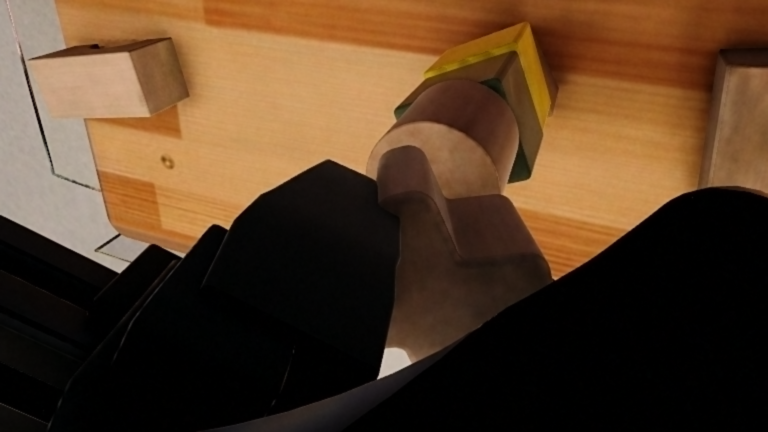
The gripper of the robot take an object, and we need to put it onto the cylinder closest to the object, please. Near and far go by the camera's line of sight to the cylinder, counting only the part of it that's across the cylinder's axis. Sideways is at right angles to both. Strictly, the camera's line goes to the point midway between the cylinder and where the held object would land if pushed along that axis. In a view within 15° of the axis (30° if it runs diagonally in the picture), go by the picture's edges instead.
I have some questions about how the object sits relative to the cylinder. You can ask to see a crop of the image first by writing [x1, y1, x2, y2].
[230, 40, 620, 430]
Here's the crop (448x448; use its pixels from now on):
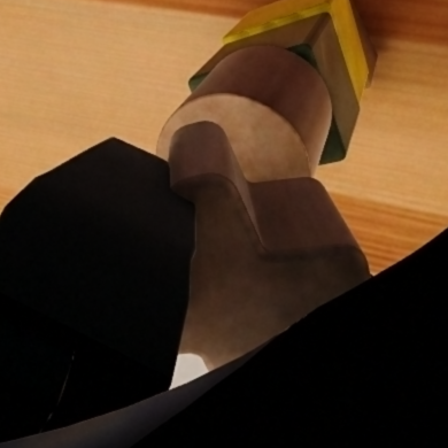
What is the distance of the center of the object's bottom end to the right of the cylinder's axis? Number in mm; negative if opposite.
3
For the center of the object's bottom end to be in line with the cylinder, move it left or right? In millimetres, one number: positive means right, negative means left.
-3
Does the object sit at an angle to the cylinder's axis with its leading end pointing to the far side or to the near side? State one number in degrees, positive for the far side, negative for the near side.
17
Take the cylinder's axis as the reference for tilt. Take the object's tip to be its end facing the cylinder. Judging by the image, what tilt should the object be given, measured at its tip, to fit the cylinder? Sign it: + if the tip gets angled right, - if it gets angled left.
13°
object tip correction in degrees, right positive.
13
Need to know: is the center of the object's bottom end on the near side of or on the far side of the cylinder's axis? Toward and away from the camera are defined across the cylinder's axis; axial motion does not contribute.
near side
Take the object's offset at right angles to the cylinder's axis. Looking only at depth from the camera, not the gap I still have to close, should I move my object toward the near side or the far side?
Toward the far side.
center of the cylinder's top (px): (229, 171)
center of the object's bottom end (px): (220, 224)
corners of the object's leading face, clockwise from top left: (188, 107), (342, 193), (249, 326), (104, 253)
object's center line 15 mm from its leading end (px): (226, 270)
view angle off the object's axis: 23°
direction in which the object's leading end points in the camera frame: [0.02, -0.36, 0.93]
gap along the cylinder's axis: 19 mm
